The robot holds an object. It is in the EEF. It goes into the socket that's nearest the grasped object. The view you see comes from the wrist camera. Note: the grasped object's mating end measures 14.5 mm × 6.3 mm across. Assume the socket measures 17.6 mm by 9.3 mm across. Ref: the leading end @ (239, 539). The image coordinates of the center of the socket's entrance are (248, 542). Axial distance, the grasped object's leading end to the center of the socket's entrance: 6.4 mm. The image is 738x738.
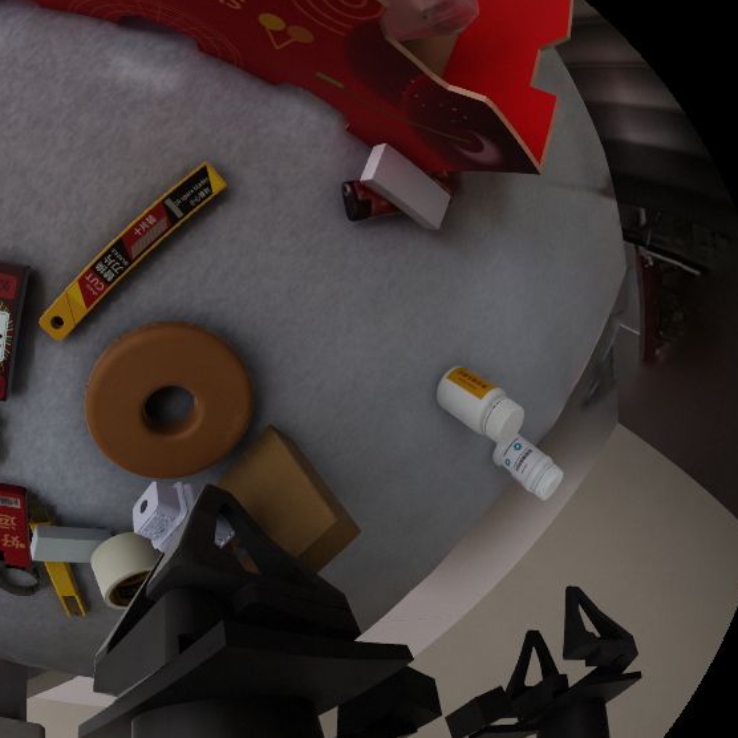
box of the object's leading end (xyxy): [228, 525, 249, 552]
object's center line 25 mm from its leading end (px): (198, 526)
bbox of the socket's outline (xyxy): [235, 525, 262, 559]
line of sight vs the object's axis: 52 degrees
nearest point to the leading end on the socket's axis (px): (239, 539)
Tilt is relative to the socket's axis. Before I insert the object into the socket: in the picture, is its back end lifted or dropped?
Dropped
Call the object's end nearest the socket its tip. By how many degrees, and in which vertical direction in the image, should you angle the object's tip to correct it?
3° down
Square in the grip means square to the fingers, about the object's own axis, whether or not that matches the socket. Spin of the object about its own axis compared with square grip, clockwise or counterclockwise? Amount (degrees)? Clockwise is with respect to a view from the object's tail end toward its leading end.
1 degree clockwise
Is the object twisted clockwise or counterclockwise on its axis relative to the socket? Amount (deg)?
4 degrees clockwise
